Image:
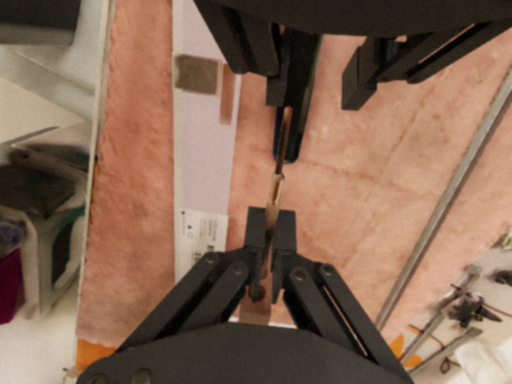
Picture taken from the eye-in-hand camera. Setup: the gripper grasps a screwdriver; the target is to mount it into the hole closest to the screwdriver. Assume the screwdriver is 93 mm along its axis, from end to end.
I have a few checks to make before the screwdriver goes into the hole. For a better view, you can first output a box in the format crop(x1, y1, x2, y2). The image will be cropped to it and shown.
crop(200, 240, 310, 350)
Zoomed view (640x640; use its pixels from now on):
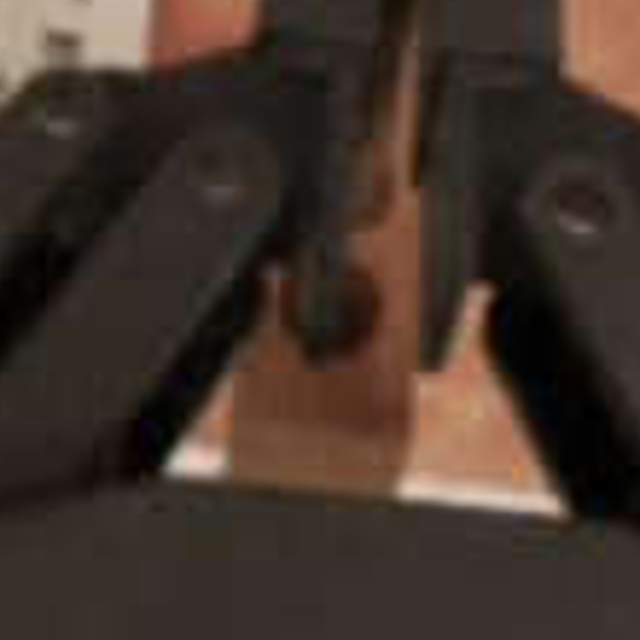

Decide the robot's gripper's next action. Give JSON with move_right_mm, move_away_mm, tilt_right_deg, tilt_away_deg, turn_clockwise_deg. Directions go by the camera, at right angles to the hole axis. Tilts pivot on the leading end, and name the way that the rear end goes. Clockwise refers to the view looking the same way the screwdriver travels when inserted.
{"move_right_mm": -0.4, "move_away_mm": 3.2, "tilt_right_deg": 0, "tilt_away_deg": 0, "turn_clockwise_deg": 0}
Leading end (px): (355, 194)
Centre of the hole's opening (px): (330, 304)
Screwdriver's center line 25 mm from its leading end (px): (383, 35)
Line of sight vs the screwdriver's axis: 30°
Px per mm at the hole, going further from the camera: 9.1
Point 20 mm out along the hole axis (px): (347, 209)
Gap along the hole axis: 28.9 mm
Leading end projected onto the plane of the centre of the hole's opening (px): (329, 334)
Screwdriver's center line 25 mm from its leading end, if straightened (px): (384, 36)
